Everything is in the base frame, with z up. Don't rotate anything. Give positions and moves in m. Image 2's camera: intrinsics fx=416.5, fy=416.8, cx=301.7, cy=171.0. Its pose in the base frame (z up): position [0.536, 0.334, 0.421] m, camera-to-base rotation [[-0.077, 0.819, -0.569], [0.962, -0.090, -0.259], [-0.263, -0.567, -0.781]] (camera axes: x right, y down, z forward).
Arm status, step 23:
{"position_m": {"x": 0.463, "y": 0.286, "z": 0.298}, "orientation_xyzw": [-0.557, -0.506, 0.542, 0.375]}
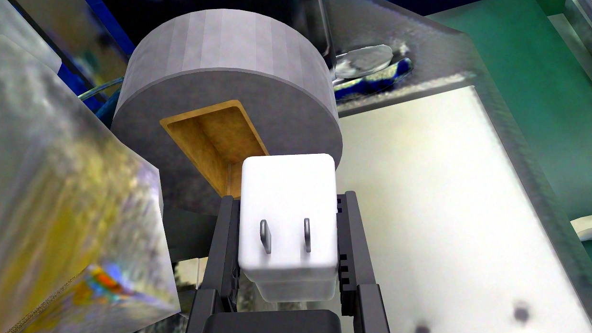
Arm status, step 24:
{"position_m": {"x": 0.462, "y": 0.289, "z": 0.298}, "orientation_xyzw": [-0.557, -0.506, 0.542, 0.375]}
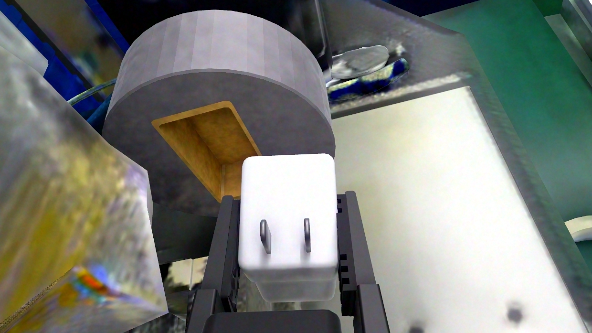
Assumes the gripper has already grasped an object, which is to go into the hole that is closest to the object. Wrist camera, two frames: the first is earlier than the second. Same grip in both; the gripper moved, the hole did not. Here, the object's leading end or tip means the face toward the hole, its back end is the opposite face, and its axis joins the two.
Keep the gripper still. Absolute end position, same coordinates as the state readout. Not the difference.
{"x": 0.462, "y": 0.289, "z": 0.298}

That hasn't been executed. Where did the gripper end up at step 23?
{"x": 0.463, "y": 0.286, "z": 0.298}
